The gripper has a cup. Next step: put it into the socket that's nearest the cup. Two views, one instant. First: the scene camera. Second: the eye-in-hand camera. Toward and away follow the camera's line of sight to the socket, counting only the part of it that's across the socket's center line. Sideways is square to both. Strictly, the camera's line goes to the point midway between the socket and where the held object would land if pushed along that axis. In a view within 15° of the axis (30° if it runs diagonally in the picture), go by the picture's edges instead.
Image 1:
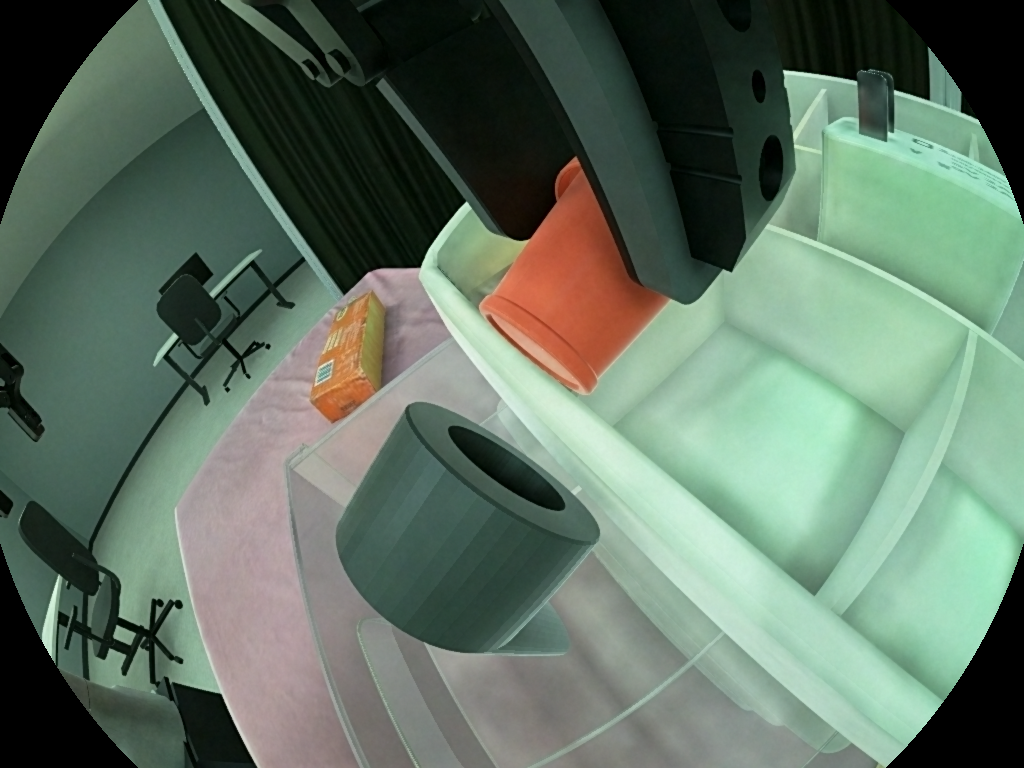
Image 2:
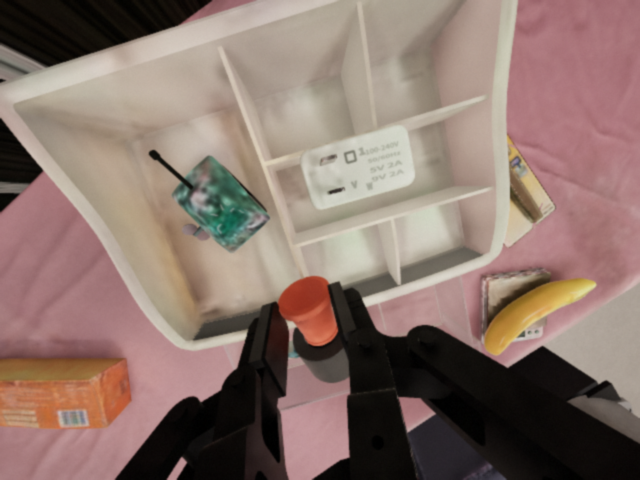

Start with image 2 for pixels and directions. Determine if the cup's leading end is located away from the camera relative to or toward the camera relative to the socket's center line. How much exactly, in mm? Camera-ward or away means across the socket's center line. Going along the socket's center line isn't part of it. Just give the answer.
toward, 16.9 mm
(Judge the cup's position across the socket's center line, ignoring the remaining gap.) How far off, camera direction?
16.9 mm too close to the camera.
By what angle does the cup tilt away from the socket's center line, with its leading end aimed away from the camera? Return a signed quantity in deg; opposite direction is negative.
-5
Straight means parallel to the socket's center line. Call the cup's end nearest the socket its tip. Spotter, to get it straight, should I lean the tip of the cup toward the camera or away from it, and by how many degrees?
Away from the camera, 5°
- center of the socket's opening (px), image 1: (507, 466)
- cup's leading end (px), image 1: (532, 352)
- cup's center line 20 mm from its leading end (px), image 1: (609, 257)
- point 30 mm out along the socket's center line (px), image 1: (596, 337)
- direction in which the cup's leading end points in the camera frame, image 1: [-0.63, 0.78, -0.03]
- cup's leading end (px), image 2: (321, 330)
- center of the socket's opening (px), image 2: (321, 329)
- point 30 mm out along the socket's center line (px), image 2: (305, 301)
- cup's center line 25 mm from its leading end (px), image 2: (306, 299)
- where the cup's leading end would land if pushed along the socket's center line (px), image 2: (332, 348)
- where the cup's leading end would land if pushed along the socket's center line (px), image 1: (459, 459)
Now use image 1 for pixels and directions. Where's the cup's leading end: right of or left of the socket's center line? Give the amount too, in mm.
left, 7.5 mm
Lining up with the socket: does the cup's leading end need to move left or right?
right
